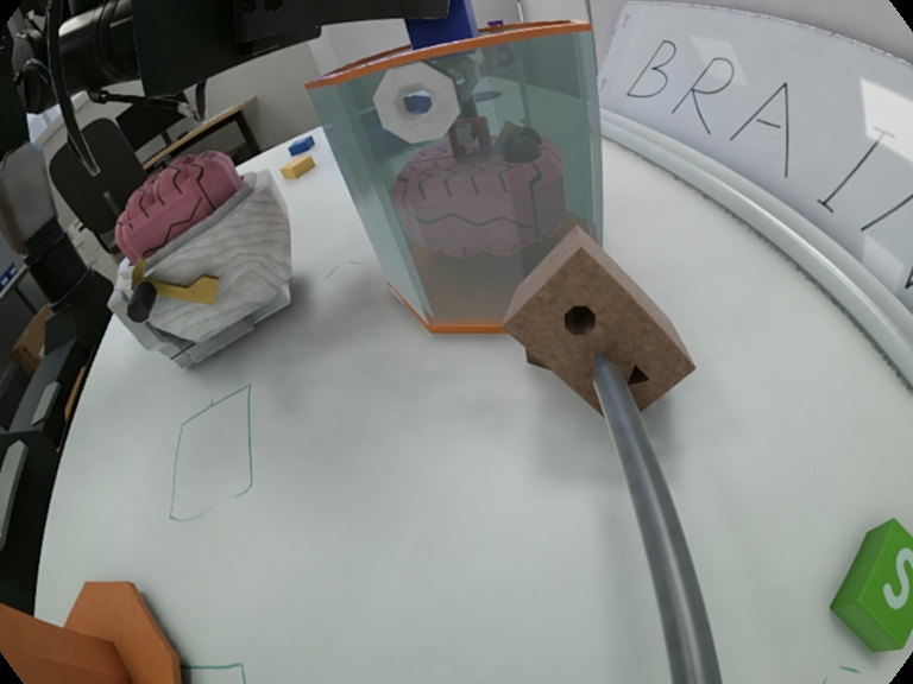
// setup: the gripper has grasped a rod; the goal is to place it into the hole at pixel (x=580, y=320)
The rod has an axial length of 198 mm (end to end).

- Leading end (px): (598, 357)
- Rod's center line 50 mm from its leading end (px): (671, 568)
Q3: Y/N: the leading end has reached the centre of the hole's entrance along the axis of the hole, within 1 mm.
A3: Yes
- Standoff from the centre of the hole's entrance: 1 mm
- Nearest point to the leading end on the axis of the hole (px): (580, 321)
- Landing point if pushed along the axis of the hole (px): (598, 355)
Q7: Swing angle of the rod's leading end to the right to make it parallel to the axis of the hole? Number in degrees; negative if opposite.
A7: 10.9
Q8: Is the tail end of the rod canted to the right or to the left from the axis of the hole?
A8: Right
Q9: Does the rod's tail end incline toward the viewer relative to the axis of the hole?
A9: No
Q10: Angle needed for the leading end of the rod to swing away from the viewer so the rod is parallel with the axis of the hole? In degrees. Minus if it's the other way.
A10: 9.8
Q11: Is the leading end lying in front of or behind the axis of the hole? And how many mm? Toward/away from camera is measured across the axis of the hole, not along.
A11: Behind, 9 mm
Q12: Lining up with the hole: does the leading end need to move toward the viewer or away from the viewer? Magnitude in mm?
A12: Toward, 9 mm
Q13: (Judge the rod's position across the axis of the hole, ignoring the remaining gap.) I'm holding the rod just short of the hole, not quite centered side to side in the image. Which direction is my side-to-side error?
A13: Rightward.
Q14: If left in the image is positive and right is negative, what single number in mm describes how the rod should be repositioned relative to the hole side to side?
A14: +4 mm
